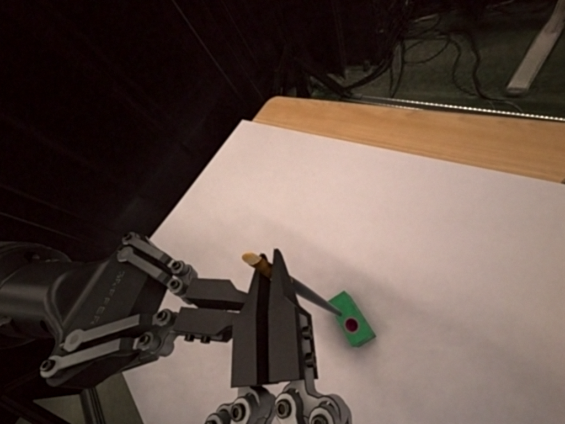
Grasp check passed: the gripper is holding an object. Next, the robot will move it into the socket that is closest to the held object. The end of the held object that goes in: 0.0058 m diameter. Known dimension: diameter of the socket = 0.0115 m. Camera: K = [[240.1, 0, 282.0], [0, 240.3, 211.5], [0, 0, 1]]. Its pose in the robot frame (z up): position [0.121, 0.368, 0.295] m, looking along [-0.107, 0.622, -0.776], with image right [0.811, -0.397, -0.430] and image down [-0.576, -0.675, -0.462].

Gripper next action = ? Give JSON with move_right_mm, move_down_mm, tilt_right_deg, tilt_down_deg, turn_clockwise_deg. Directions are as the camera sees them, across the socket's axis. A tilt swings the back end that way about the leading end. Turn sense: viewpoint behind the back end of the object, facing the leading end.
{"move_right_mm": 4.8, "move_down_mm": 7.2, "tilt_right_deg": 2, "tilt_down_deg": 3, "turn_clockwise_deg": 0}
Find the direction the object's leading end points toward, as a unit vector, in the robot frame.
[0.01, -0.06, -1.00]
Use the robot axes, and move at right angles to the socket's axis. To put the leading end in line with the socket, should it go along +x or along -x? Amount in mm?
+x, 1.2 mm
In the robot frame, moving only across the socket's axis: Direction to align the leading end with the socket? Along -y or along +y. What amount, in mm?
-y, 8.6 mm
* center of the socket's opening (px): x=351, y=324
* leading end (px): x=339, y=314
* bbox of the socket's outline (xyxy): [345, 318, 357, 331]
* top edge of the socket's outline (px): x=350, y=318
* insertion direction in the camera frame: [0.43, 0.46, 0.78]
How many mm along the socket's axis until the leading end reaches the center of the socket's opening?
Hard to tell when looking along the axis: roughly 12 to 40 mm. A look from the side would help.
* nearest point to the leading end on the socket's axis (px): x=346, y=322
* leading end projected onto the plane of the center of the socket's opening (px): x=345, y=317
